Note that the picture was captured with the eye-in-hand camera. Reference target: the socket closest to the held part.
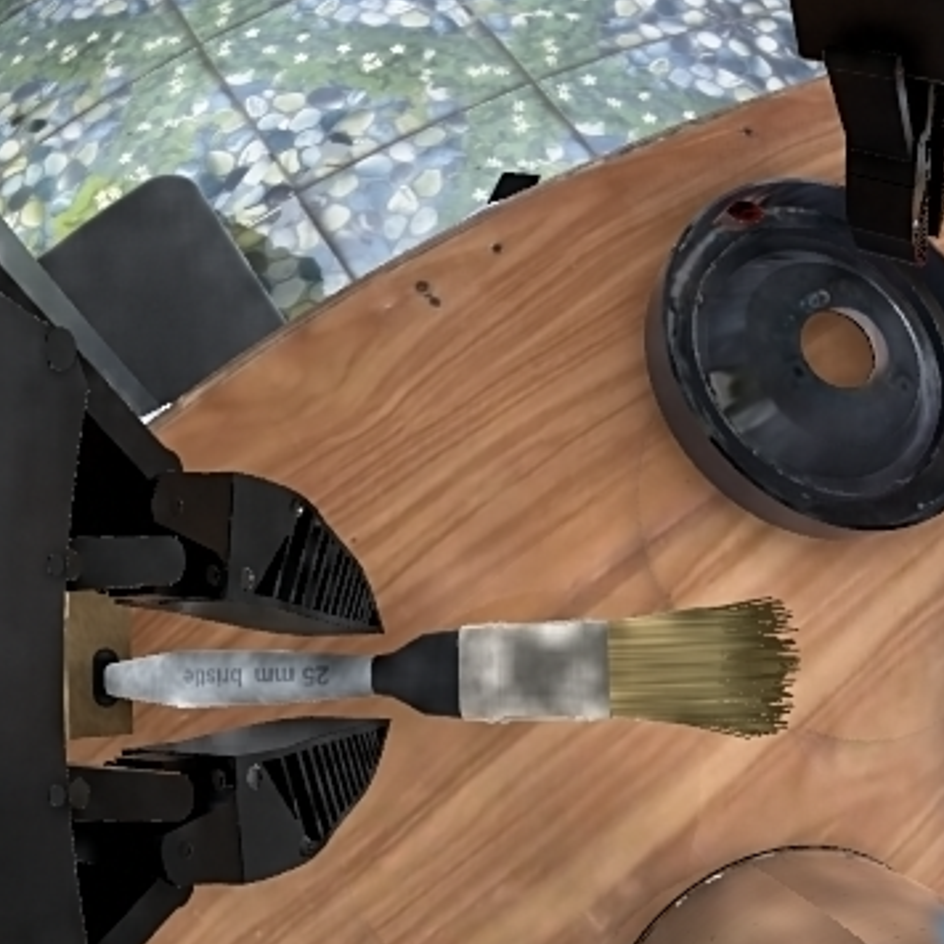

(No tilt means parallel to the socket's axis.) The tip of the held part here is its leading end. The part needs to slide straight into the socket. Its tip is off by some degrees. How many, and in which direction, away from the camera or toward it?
6.4 degrees, toward the camera.
